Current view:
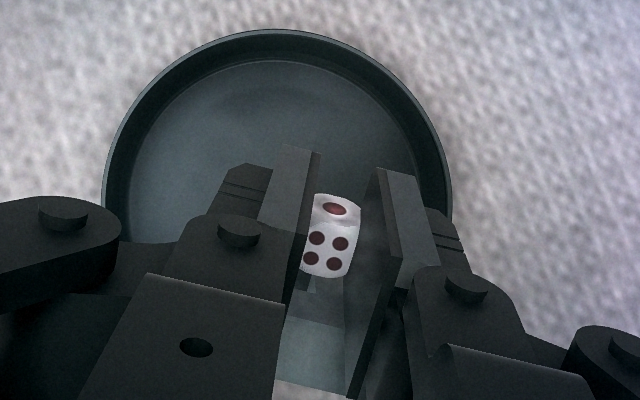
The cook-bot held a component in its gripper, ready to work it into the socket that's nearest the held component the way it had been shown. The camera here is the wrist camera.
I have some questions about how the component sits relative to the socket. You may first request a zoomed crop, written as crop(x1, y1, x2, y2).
crop(230, 100, 440, 310)
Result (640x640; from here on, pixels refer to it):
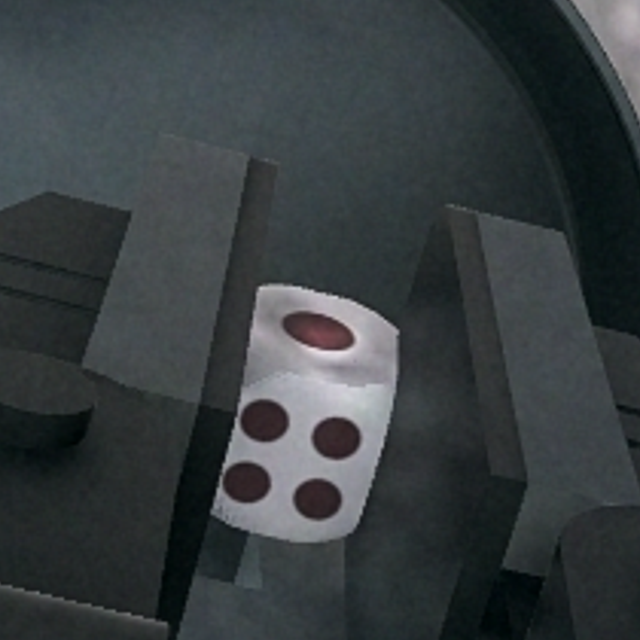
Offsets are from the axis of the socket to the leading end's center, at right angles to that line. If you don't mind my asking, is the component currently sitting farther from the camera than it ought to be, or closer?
farther
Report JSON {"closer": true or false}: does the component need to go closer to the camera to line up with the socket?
{"closer": true}
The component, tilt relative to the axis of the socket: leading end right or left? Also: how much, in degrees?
0°
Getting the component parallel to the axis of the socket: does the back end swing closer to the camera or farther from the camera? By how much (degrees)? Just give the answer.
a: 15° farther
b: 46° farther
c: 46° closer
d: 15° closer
a
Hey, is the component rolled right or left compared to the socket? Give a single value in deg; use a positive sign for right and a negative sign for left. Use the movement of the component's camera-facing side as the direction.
-1
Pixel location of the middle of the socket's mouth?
(153, 526)
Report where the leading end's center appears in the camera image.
(271, 489)
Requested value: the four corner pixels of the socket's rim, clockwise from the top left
(53, 466), (255, 518), (262, 591), (40, 535)
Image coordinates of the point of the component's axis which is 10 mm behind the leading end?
(314, 345)
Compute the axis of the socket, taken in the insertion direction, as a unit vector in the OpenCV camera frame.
[-0.27, 0.94, 0.21]
